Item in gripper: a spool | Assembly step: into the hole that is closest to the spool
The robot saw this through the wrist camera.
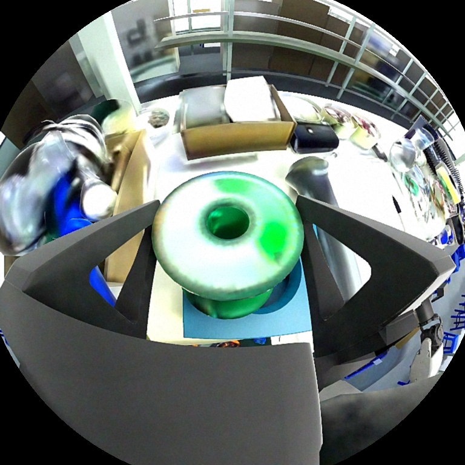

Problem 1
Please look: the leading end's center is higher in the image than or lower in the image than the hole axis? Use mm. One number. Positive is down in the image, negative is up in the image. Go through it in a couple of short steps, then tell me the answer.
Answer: Leading end at [227, 271], hole at [261, 271]
Gap along the axis ≈ 13.0 mm
Pushed straight in, it lands at [227, 272]
Its miss has a component of 1.0 px down in the image
Scale that way ≈ 1.08 px/mm
Offset = 1.0 / 1.08 = 0.9 mm
So: +0.9
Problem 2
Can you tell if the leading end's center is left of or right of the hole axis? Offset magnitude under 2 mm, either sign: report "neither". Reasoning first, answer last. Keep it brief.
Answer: Leading end at [227, 271], hole at [261, 271]
Gap along the axis ≈ 13.0 mm
Pushed straight in, it lands at [227, 272]
Its miss has a component of 34.5 px left
Scale that way ≈ 1.09 px/mm
Offset = 34.5 / 1.09 = 31.7 mm
So: left
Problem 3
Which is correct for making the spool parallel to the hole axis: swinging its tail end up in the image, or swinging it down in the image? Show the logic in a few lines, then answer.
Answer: Leading end at [227, 271]
50 mm back along its center line: [227, 242]
If it were straight, that would be at [228, 265]
The difference has a component of 24.1 px up in the image
At about 1.74 px/mm, that's 24.1 / 1.74 = 13.9 mm
Its tail end leans asin(13.9 / 50) = 16° that way, so its leading end points down in the image
So: down
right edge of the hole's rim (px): [301, 269]
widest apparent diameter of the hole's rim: 85 px
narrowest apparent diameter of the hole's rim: 84 px
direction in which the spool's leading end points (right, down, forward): [-0.03, 0.54, 0.84]
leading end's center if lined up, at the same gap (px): [264, 270]
